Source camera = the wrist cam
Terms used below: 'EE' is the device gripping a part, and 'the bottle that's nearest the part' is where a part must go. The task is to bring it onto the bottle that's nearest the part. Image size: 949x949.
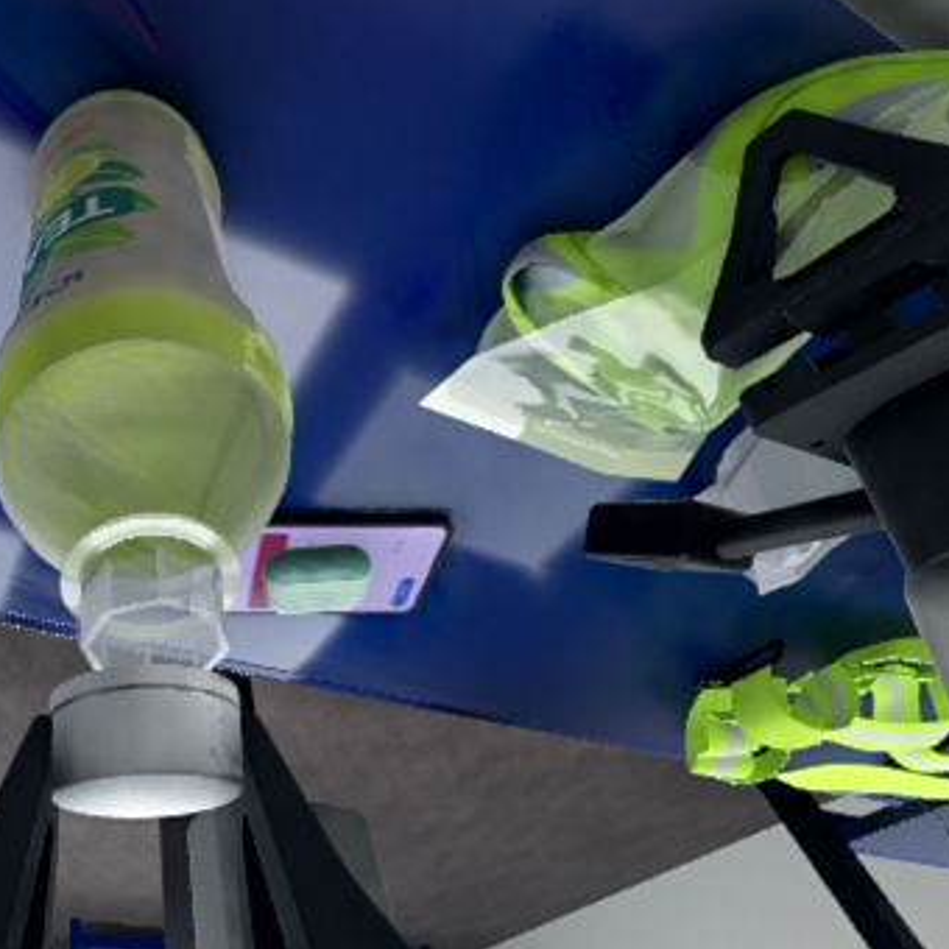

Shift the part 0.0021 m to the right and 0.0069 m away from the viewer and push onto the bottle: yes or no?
No. That move goes the wrong way. Swing the part's back end 14° toward the viewer, pivoting on its leading end. Shift the part 0.0021 m to the right and 0.0069 m toward the viewer. Then guide it straight on.
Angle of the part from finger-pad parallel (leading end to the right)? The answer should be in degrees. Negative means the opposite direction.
-1
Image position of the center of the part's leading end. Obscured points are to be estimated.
(144, 700)
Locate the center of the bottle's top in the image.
(154, 647)
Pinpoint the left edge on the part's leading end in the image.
(51, 704)
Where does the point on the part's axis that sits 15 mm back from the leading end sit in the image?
(147, 792)
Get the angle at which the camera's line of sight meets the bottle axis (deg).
52°
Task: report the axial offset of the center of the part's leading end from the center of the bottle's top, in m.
0.0056 m
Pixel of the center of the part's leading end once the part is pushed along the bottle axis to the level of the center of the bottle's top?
(143, 673)
